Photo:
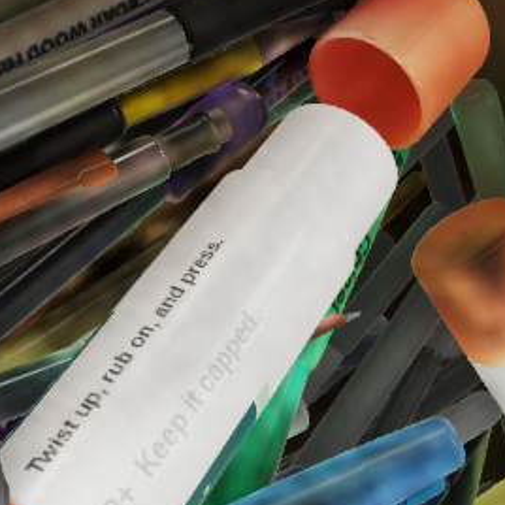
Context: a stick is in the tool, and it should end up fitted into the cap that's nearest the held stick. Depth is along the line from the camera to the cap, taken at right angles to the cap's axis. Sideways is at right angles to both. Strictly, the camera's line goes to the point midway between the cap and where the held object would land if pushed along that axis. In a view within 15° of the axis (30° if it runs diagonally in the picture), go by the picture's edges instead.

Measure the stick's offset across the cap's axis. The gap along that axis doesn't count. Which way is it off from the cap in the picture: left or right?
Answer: Right
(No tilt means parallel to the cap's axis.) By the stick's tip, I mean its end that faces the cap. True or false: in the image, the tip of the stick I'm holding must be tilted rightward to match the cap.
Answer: True
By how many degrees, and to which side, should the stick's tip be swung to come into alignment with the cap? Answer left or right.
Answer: 5 degrees, right
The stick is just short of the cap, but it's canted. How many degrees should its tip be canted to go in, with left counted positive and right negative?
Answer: -5°
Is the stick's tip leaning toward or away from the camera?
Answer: It's leaning away from the camera.
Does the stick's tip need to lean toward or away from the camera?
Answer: It needs to lean toward the camera.
